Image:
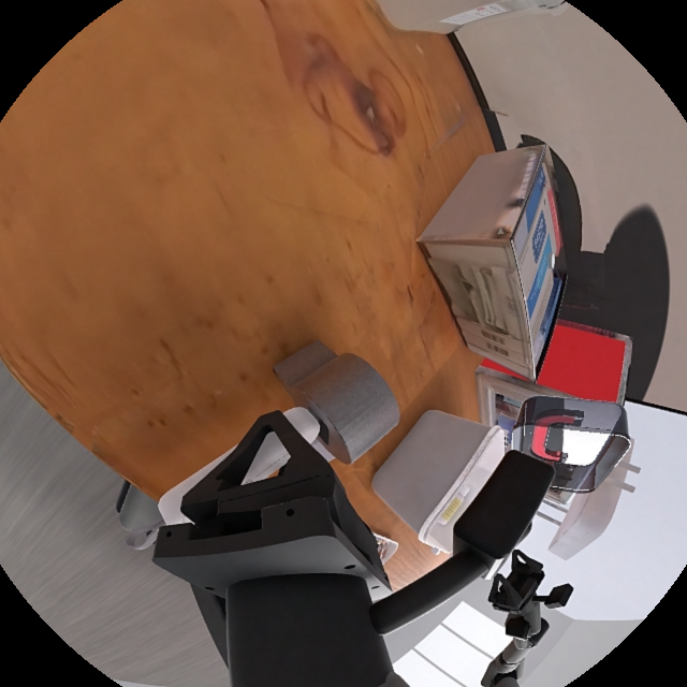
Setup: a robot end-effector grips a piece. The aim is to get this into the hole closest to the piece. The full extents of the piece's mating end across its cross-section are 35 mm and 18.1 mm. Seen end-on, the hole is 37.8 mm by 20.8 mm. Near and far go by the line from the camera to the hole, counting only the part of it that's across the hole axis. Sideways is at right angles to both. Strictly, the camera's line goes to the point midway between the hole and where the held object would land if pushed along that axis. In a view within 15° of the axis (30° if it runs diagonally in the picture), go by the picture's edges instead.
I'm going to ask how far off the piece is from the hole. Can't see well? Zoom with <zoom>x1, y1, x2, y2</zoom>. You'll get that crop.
<zoom>220, 360, 360, 500</zoom>
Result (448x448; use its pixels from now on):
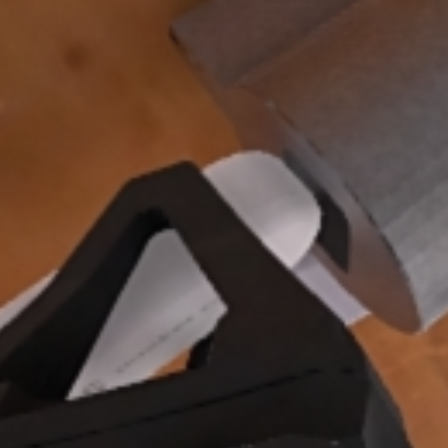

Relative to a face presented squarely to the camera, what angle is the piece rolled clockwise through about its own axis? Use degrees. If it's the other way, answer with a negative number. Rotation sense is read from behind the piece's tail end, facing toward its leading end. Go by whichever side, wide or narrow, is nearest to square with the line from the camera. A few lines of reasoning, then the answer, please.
Across its leading end, its midline runs from [276, 159] to [326, 213]
Square to the camera, that would run from [277, 155] to [324, 216]
So it's rolled about 21° counterclockwise
So: -21

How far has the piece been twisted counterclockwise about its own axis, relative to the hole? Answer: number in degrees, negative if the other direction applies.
1

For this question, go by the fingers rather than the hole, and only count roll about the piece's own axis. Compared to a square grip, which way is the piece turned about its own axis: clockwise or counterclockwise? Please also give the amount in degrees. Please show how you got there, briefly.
Across its leading end, its midline runs from [276, 159] to [326, 213]
Square in the fingers, that would run from [280, 171] to [322, 202]
So it's rolled about 29° clockwise
So: 29 deg clockwise
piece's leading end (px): [301, 186]
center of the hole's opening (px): [317, 215]
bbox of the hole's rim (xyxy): [281, 140, 350, 279]
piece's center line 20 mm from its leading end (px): [222, 243]
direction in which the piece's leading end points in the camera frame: [0.74, -0.49, 0.46]
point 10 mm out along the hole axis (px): [279, 242]
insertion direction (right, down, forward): [0.76, -0.48, 0.44]
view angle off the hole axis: 78 deg

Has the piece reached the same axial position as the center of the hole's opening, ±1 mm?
yes
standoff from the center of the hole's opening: 0.1 mm
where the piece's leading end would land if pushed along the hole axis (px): [301, 185]
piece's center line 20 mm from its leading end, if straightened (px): [221, 241]
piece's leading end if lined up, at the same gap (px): [317, 215]
